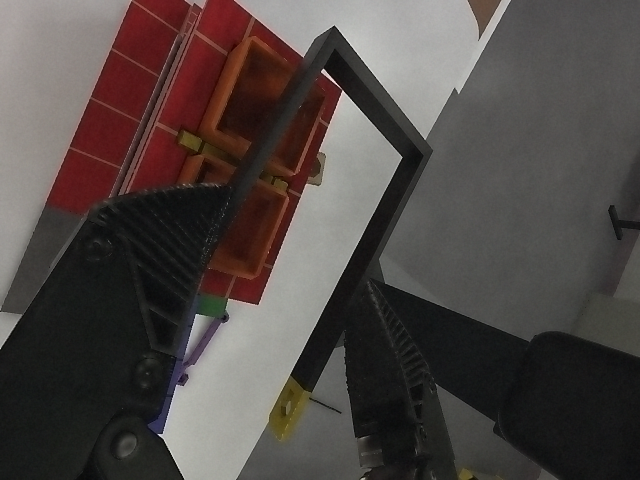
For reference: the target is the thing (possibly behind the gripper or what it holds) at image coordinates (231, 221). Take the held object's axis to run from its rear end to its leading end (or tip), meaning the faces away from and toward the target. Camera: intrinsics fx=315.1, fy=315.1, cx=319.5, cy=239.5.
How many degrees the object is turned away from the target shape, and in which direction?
9.3° clockwise

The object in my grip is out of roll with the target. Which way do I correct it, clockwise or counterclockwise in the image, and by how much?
Counterclockwise, by 9.3°.

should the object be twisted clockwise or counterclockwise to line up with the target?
counterclockwise

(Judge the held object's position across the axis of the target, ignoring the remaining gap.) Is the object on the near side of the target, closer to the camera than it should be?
No

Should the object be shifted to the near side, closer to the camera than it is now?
Yes
